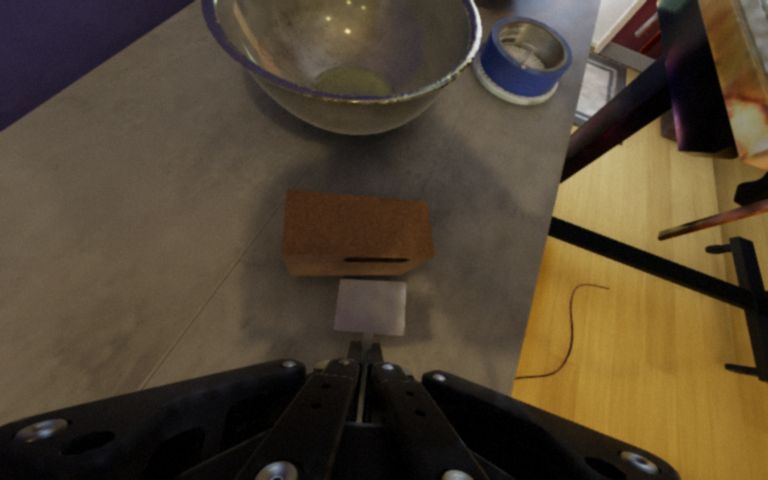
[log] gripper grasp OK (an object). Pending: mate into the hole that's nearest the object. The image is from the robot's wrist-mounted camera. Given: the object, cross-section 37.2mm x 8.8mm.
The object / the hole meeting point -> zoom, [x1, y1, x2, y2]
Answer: [230, 230, 470, 470]
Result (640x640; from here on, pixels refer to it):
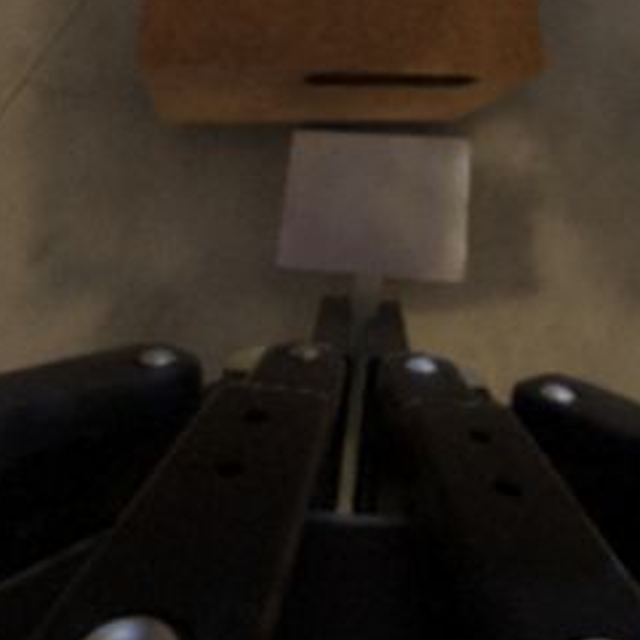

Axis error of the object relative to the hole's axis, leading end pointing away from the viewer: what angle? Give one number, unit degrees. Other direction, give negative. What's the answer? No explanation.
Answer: 0

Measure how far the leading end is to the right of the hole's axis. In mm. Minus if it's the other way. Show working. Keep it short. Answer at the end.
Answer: Leading end at [380, 136], hole at [393, 80]
Gap along the axis ≈ 12.0 mm
Pushed straight in, it lands at [378, 80]
Its miss has a component of 14.9 px to the left
Scale that way ≈ 4.67 px/mm
Offset = 14.9 / 4.67 = 3.2 mm
So: -3.2

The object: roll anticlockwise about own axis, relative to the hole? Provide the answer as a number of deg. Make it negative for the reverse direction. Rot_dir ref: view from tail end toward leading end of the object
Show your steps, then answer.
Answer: Across its leading end, its midline runs from [295, 132] to [470, 141]
Matched to the hole, that would run from [290, 126] to [464, 146]
So it's rolled about 25° anticlockwise
So: 25

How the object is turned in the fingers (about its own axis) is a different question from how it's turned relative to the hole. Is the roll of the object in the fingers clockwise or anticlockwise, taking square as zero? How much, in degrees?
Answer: 14° anticlockwise
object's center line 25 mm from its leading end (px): [369, 265]
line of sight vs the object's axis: 82°
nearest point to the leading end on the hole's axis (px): [395, 136]
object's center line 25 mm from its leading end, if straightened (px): [386, 265]
